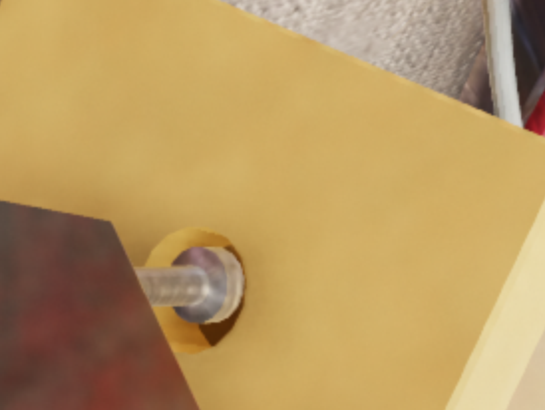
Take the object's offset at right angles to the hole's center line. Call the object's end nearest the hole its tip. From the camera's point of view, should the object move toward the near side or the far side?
Toward the far side.
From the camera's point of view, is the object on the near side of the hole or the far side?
The near side.
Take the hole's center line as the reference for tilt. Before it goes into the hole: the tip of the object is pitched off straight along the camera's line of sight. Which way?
Toward the lens
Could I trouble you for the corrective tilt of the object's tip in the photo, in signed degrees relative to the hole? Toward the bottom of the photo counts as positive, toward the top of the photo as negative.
+7°
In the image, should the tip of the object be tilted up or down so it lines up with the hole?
down
